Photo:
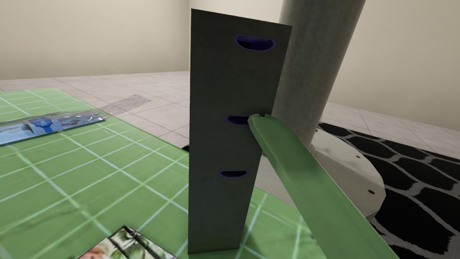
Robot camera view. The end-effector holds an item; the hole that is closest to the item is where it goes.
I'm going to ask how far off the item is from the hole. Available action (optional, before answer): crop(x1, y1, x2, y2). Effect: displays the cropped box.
crop(170, 19, 410, 259)
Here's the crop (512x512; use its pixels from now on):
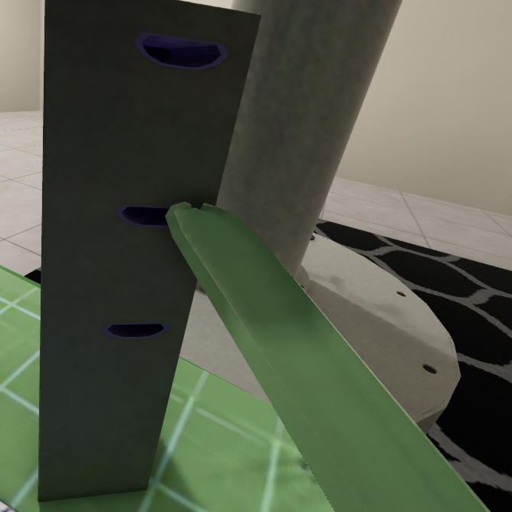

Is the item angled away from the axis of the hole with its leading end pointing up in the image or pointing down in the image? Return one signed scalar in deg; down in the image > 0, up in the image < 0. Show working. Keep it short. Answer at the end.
Leading end at (193, 207)
30 mm back along its center line: (272, 318)
If it were straight, that would be at (278, 306)
The difference has a component of 12.3 px down in the image
At about 7.07 px/mm, that's 12.3 / 7.07 = 1.7 mm
Its rear end leans asin(1.7 / 30) = 3° that way, so its leading end points up in the image
Answer: -3

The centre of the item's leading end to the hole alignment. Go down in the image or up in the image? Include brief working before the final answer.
Leading end at (193, 207), hole at (154, 216)
Gap along the axis ≈ 15.8 mm
Pushed straight in, it lands at (170, 181)
Its miss has a component of 34.1 px up in the image
Scale that way ≈ 4.03 px/mm
Offset = 34.1 / 4.03 = 8.5 mm
Answer: down

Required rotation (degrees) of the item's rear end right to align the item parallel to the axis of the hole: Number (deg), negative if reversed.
1
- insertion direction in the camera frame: [-0.16, -0.45, 0.88]
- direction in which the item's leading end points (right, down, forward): [-0.15, -0.50, 0.85]
